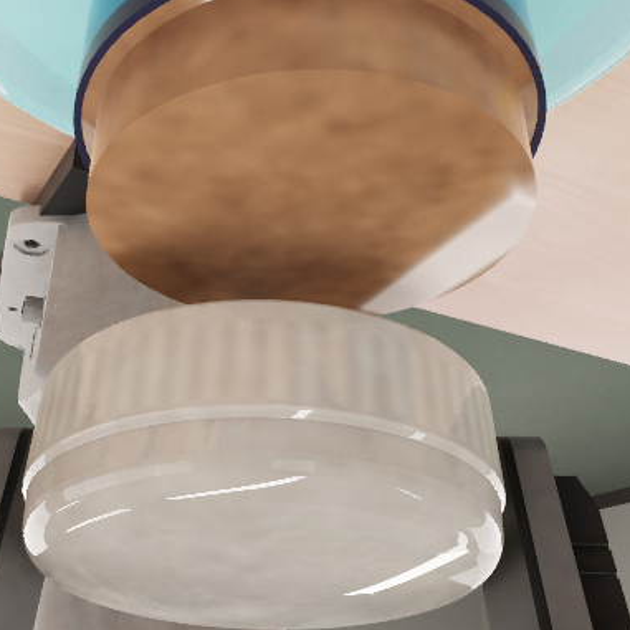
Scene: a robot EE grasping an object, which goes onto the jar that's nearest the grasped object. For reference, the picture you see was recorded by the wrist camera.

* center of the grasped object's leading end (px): [265, 426]
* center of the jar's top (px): [308, 229]
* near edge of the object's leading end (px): [258, 296]
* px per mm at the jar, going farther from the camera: 3.8
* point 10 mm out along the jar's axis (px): [309, 291]
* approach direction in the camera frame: [0.00, -0.90, 0.44]
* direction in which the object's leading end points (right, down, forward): [0.02, -0.82, 0.57]
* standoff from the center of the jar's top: 21 mm
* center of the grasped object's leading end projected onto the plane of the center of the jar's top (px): [266, 310]
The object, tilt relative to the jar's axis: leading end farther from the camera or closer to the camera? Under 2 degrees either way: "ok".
farther
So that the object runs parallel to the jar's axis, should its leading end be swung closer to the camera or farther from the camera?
closer
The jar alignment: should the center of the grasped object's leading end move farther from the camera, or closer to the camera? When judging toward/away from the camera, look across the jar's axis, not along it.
closer
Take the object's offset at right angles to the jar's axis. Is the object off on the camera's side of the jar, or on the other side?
the other side
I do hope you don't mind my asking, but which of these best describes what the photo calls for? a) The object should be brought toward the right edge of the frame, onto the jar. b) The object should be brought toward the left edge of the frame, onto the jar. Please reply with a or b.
a
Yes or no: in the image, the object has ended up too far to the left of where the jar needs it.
Yes
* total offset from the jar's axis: 26 mm
